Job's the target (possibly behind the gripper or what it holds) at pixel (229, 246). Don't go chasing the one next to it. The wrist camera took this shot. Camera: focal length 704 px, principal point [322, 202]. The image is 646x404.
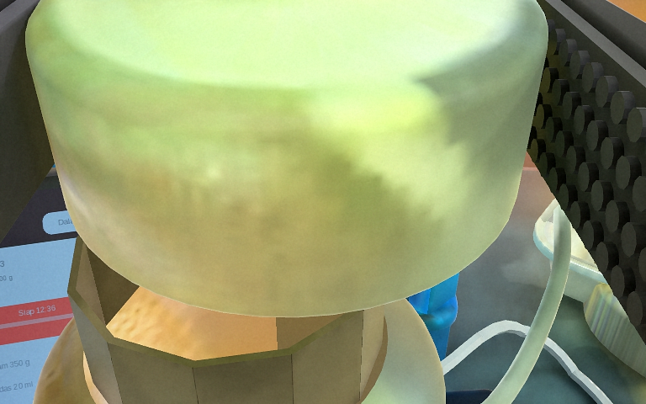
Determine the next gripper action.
Move the held cap 11 mm to the left and 14 mm further from the camera. Then slide it straight on.
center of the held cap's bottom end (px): [293, 164]
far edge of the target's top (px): [229, 162]
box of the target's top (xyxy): [69, 162, 387, 367]
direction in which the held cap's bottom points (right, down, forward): [-0.01, 0.81, 0.59]
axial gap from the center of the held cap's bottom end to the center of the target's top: 26 mm
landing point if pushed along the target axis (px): [297, 293]
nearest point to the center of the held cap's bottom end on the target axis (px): [217, 122]
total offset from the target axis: 18 mm
